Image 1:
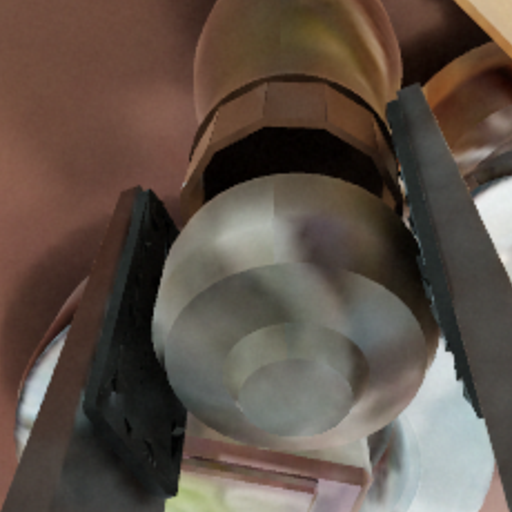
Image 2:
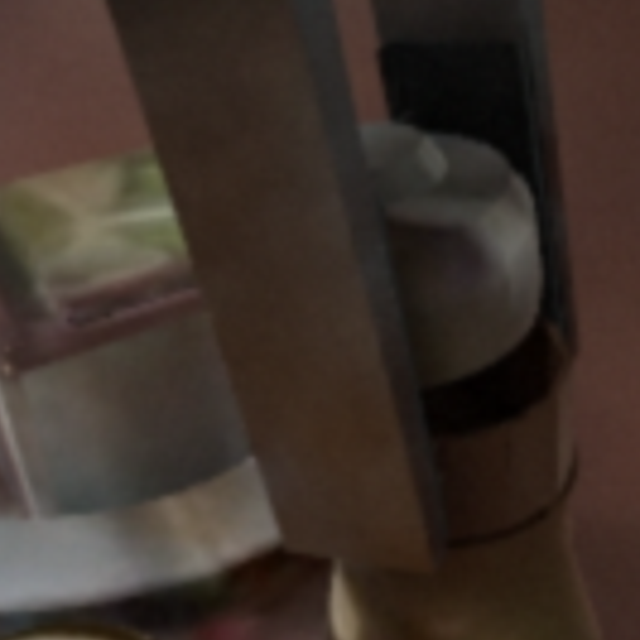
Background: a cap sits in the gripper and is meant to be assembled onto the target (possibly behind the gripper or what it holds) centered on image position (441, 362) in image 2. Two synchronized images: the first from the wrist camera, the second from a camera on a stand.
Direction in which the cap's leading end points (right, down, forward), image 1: [0.00, -0.62, 0.79]
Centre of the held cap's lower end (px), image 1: (296,280)
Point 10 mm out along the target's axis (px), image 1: (290,255)
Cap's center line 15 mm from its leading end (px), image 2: (378,222)

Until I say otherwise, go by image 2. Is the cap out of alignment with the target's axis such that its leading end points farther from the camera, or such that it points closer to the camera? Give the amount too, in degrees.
3.8 deg closer

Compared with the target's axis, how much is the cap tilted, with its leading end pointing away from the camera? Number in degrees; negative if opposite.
-3.8
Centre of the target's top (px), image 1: (291,223)

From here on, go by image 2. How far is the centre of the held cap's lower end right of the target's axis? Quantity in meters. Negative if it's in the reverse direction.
-0.0061
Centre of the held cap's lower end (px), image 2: (394,318)

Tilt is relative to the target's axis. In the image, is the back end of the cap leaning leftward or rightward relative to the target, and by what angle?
Leftward, 4.3°
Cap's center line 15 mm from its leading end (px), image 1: (296,343)

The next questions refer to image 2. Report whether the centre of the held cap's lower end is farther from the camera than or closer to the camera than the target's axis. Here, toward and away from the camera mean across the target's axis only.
Farther

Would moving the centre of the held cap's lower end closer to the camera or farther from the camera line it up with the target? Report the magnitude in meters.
0.0056 m closer
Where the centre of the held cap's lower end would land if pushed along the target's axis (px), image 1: (296,266)
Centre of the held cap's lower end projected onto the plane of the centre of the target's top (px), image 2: (397,343)
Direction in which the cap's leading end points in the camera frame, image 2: [0.13, 0.81, 0.57]
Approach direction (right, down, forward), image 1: [0.01, -0.54, 0.84]

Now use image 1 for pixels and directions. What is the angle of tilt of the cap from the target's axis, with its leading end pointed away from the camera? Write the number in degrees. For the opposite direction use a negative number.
-5.7

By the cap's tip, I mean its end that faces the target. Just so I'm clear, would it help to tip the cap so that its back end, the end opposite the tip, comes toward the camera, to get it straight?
Yes
